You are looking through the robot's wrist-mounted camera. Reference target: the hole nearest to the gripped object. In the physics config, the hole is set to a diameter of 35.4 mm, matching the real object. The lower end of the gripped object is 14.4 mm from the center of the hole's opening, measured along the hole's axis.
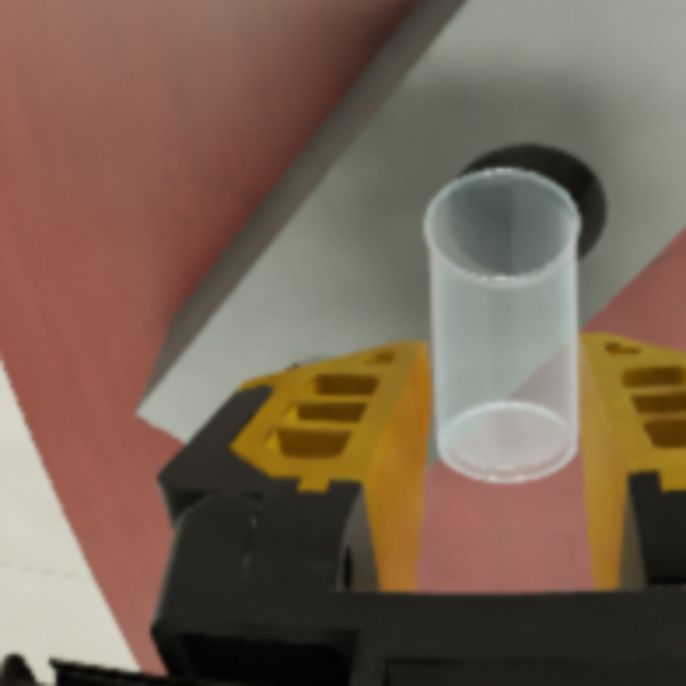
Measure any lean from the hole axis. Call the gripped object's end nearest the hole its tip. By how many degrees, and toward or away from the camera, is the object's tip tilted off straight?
8 degrees, toward the camera.
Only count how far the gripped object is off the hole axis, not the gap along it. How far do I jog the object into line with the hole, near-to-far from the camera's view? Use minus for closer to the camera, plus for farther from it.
+6.7 mm
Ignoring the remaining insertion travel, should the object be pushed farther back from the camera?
Yes.
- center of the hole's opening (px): [526, 213]
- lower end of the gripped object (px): [502, 226]
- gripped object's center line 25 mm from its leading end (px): [504, 315]
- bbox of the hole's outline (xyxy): [446, 144, 607, 277]
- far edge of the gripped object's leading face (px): [503, 280]
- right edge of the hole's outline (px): [607, 211]
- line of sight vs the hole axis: 34 degrees
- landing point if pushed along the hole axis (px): [502, 188]
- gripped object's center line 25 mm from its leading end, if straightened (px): [502, 302]
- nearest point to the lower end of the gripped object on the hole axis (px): [528, 252]
